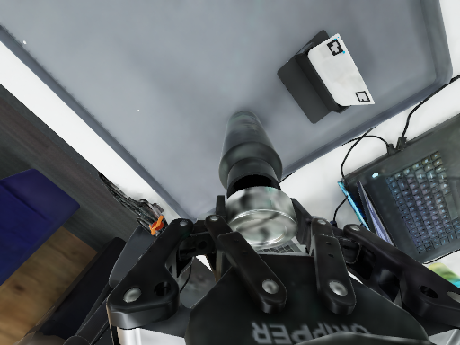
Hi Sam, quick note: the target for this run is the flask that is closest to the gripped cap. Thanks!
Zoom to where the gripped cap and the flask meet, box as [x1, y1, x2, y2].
[210, 130, 340, 260]
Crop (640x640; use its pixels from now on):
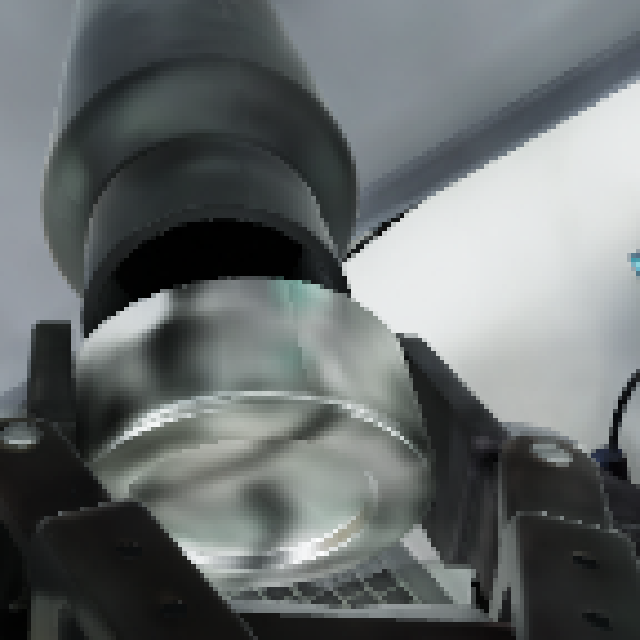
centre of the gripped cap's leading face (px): (232, 388)
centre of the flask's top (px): (216, 325)
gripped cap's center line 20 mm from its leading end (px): (246, 494)
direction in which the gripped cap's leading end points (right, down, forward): [0.00, -0.68, 0.73]
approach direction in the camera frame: [0.02, -0.45, 0.89]
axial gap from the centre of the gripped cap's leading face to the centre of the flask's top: 12.6 mm
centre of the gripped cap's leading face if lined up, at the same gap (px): (223, 367)
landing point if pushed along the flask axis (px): (225, 345)
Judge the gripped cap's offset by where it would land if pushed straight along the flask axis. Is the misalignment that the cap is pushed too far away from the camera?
Yes
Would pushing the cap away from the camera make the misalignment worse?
Yes
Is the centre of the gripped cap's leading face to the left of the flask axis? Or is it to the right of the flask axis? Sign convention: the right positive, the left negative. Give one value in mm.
1.0
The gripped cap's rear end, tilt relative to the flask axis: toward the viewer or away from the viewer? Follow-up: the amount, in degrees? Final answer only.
away, 16°
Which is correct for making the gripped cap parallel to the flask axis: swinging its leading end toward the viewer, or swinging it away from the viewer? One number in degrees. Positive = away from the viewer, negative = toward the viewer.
16
